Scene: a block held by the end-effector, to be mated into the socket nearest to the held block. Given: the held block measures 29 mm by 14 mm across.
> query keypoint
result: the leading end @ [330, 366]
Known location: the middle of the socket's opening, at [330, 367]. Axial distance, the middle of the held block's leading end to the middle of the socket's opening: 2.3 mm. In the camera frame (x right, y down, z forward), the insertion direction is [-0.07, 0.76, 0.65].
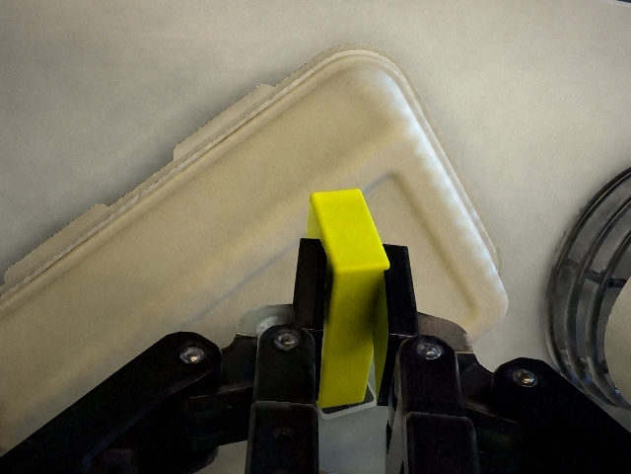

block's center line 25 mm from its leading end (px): [337, 313]
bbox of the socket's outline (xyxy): [287, 325, 375, 415]
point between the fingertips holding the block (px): [349, 273]
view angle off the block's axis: 37 degrees
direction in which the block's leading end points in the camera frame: [-0.07, 0.72, 0.69]
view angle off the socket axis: 40 degrees
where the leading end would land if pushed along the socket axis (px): [329, 371]
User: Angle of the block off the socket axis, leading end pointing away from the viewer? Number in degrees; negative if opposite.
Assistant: 3
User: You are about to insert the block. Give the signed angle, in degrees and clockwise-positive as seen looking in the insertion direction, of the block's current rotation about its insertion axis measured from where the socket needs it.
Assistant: +9°
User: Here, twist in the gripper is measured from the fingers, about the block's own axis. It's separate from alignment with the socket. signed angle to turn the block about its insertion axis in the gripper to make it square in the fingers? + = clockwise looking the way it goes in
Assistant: +15°
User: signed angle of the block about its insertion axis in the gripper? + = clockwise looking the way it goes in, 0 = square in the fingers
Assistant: -15°
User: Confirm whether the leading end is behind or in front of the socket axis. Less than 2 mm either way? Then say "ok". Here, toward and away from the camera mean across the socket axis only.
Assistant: ok
